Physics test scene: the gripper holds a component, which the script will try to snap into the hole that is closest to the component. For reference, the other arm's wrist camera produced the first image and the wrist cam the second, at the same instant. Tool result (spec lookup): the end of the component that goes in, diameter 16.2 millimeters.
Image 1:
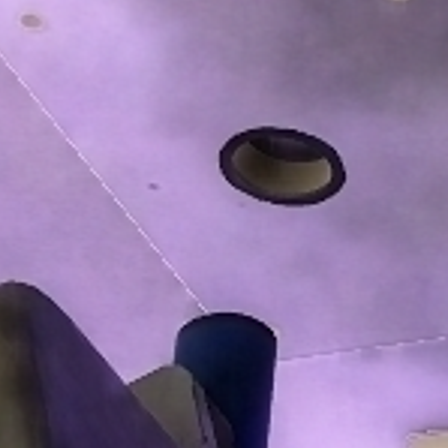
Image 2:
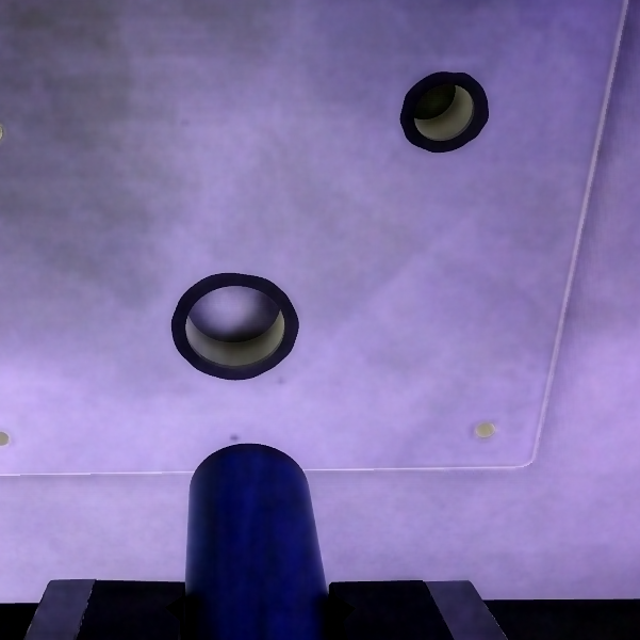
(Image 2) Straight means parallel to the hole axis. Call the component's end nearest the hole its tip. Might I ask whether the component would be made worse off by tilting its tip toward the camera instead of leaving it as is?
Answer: No
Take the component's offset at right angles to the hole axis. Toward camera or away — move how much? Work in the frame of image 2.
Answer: 3 mm toward the camera.
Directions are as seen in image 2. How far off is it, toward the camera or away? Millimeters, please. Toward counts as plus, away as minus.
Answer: -3 mm
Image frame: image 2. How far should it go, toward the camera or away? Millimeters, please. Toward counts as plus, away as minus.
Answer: +3 mm
